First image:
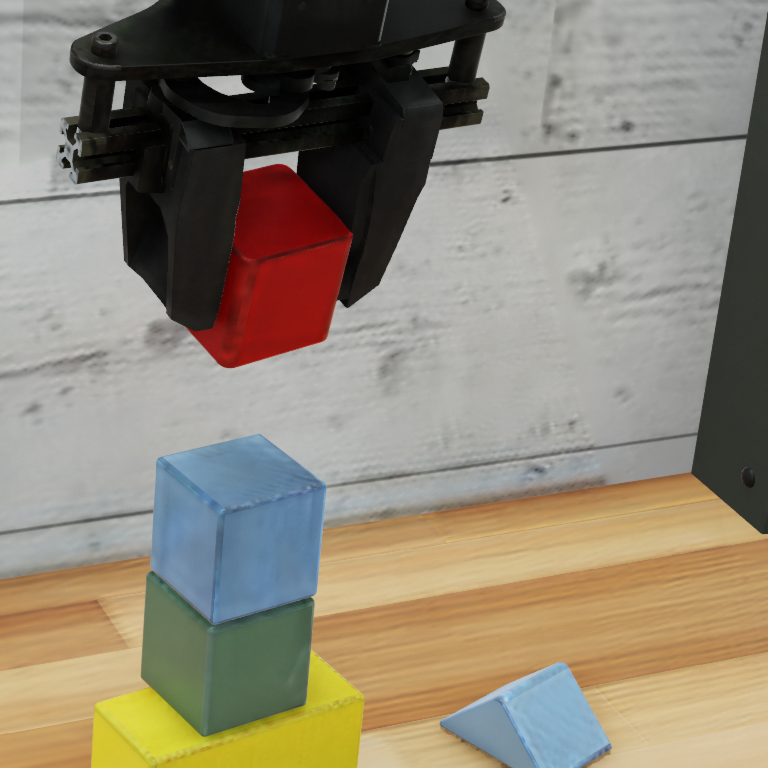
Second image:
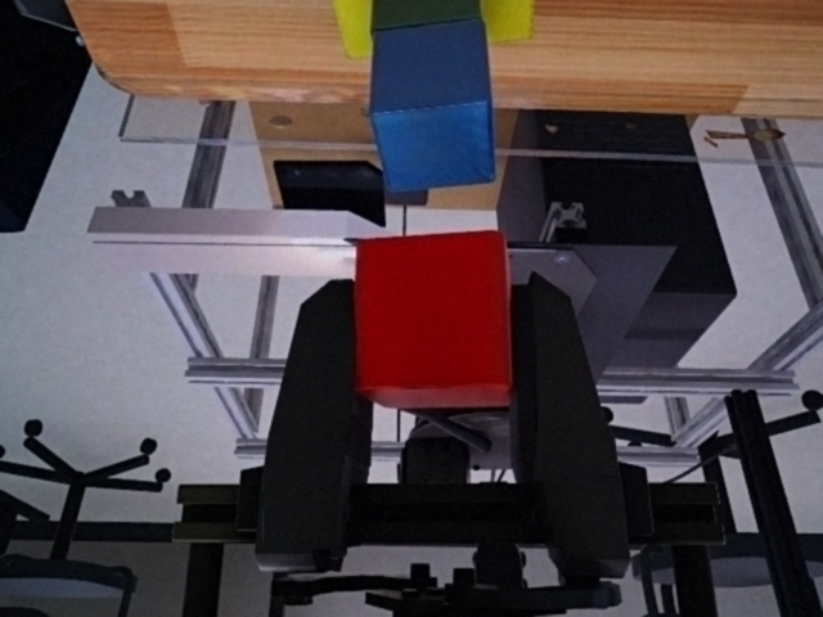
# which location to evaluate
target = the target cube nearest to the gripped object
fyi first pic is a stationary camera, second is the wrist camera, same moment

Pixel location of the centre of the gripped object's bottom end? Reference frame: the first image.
(242, 317)
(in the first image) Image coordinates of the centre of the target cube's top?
(241, 469)
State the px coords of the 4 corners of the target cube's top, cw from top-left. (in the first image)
(153, 455), (260, 430), (330, 483), (220, 511)
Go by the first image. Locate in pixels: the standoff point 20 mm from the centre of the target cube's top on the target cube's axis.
(247, 391)
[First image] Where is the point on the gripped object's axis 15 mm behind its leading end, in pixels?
(254, 264)
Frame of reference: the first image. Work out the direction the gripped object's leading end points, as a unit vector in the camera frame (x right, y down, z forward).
[-0.21, 0.75, 0.62]
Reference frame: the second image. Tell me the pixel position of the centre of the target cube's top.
(435, 151)
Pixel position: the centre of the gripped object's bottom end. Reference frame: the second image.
(438, 258)
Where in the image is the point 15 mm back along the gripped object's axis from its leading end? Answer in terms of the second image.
(438, 326)
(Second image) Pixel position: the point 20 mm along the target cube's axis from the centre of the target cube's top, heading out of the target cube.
(436, 214)
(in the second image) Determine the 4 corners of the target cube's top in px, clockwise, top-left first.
(366, 112), (493, 99), (496, 185), (387, 194)
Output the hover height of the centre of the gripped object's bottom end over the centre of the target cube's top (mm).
36.1
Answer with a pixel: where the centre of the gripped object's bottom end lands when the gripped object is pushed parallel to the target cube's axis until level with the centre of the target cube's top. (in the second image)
(436, 136)
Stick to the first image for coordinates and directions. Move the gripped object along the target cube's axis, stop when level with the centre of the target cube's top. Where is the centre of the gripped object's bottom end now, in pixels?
(232, 460)
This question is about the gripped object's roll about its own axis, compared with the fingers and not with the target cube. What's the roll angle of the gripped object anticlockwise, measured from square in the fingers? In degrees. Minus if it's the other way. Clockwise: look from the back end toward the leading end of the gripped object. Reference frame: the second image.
6
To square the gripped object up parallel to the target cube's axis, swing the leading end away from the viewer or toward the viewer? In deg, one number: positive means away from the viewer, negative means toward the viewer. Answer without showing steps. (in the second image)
15
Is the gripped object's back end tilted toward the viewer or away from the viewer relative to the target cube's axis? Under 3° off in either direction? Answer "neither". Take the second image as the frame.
Away
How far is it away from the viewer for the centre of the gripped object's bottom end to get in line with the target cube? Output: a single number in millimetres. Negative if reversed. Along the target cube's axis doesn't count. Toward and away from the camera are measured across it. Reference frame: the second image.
4.8
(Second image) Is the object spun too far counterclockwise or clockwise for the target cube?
Counterclockwise
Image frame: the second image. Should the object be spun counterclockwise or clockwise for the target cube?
Clockwise
